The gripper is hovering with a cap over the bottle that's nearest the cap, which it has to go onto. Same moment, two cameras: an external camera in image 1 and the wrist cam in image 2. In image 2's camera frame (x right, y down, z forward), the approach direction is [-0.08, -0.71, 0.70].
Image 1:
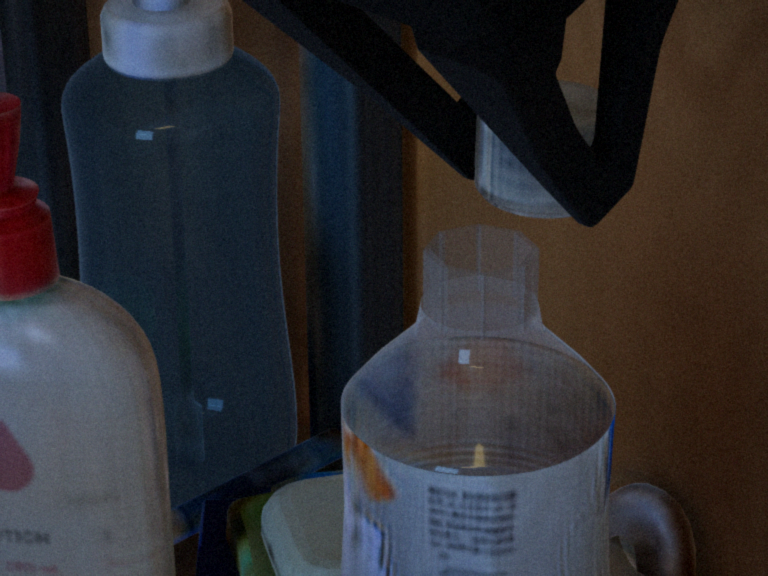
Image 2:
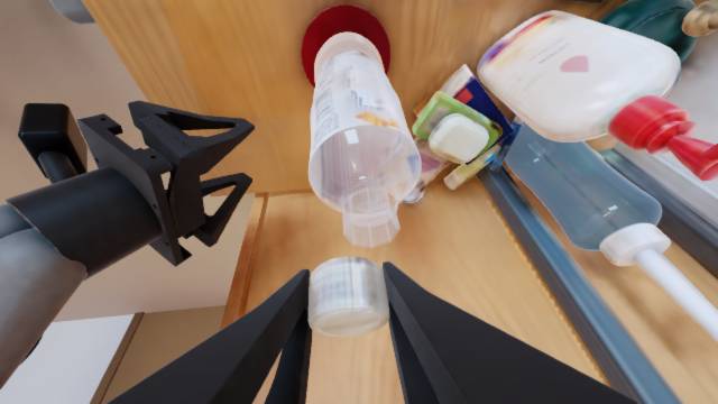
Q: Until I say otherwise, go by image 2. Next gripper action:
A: Move the cap 12 mm right and 6 mm to the near side. Then push it straight on.
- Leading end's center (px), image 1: [546, 191]
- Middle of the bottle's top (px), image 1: [481, 248]
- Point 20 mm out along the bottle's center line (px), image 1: [482, 161]
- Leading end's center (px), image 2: [346, 274]
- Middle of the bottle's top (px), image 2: [372, 232]
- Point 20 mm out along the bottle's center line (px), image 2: [378, 274]
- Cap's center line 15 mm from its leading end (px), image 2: [349, 311]
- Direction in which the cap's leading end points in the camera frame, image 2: [-0.09, -0.71, 0.70]
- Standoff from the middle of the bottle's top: 15 mm
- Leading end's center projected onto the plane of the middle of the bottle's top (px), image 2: [345, 243]
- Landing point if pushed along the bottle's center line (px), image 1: [544, 257]

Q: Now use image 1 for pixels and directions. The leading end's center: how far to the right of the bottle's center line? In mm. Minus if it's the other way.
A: 13

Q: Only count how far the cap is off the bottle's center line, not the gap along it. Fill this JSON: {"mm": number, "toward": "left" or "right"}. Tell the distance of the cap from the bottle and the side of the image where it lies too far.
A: {"mm": 13, "toward": "right"}

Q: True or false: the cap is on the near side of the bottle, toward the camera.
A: True
